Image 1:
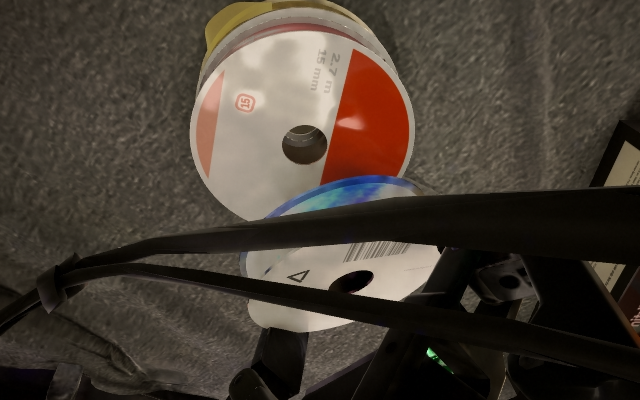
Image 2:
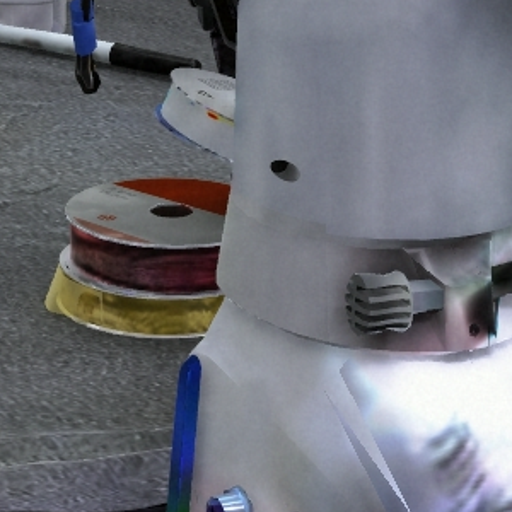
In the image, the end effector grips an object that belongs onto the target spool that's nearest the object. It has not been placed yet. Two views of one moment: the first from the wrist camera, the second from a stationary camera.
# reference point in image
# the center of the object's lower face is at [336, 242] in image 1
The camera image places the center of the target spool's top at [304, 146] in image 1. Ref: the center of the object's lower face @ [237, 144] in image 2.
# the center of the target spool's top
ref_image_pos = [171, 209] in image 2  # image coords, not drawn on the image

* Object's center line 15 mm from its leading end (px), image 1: [348, 273]
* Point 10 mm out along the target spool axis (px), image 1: [306, 157]
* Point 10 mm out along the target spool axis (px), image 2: [172, 189]
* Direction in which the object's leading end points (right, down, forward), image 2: [-0.37, 0.89, 0.28]
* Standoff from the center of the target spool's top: 34 mm
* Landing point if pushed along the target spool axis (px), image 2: [235, 213]
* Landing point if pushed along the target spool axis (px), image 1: [327, 197]

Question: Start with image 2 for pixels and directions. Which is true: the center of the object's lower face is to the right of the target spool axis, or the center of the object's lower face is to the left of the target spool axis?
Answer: Right

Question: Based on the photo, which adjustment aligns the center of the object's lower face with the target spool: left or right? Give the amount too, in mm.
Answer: Left, 30 mm

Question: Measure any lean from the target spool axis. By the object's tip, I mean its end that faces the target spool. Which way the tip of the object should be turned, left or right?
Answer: It should be turned to the right.

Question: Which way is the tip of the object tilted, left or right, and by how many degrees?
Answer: Left, 21 degrees

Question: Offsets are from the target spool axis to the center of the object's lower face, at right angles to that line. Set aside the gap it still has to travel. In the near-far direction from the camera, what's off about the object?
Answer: It's too near the camera.

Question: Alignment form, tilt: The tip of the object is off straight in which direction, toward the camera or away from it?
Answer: The tip is off straight by 4° toward the camera.

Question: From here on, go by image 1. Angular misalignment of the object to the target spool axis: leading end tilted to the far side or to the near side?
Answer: Near side

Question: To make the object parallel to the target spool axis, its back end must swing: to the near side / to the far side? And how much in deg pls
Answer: Near side, 19°
